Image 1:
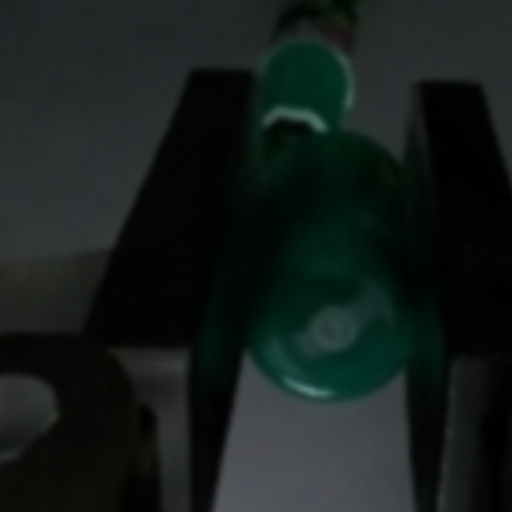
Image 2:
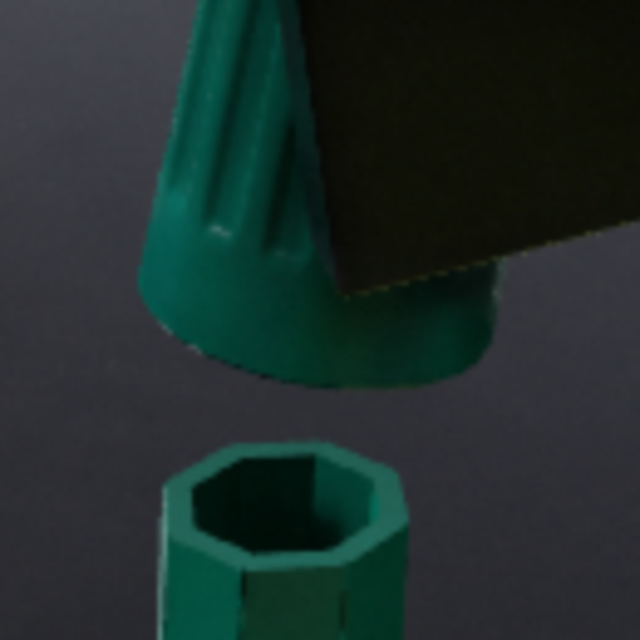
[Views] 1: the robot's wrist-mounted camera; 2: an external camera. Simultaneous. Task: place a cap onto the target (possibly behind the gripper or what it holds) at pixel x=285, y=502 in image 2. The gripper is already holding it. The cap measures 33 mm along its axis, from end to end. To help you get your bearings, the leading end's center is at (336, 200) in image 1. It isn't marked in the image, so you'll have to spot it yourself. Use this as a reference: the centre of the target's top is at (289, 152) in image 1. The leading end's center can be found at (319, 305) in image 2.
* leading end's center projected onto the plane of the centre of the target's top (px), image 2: (306, 573)
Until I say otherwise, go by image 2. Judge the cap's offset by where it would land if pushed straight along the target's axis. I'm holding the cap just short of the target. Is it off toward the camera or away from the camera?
It's off toward the camera.
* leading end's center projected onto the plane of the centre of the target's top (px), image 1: (339, 156)
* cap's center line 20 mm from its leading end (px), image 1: (334, 264)
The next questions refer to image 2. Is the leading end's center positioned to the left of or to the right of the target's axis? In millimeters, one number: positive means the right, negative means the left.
1
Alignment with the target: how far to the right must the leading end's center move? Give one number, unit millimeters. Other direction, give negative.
-1
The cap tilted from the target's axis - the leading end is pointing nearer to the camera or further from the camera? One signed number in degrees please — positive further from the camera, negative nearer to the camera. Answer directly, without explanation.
0
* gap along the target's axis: 14 mm
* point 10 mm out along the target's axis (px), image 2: (294, 323)
